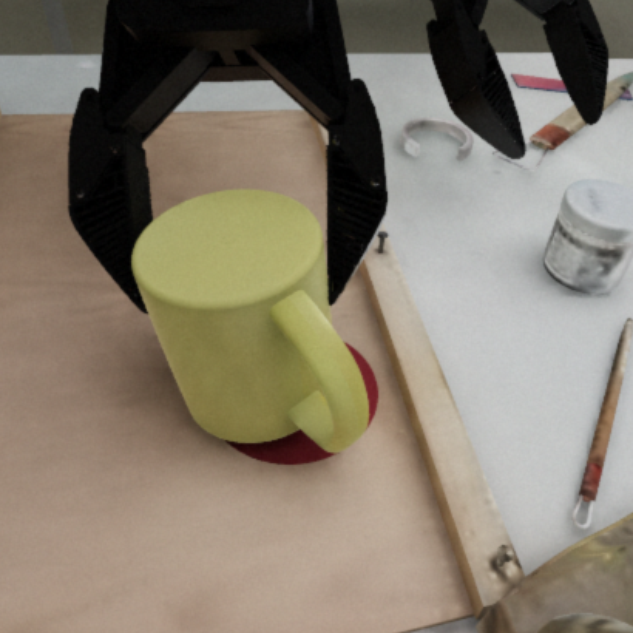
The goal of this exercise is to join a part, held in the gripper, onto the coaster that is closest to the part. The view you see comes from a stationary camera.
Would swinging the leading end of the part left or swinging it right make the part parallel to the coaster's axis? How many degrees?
left, 7°
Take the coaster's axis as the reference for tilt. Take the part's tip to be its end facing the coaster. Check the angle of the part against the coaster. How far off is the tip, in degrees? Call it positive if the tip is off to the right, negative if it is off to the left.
+7°
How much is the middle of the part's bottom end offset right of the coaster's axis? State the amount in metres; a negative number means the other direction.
-0.0168
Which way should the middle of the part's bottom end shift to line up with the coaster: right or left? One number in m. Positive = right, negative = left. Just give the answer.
0.0168
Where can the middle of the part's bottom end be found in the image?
(261, 380)
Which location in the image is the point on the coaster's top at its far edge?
(290, 328)
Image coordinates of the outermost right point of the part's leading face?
(335, 371)
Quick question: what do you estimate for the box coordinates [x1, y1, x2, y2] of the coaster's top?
[205, 328, 378, 464]
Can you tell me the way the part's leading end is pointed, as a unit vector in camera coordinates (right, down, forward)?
[0.01, 0.70, 0.71]
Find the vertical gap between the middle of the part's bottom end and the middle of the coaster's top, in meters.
0.0074 m
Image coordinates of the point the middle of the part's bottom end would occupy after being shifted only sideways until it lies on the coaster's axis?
(294, 381)
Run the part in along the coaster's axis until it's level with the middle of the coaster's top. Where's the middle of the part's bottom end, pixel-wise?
(262, 389)
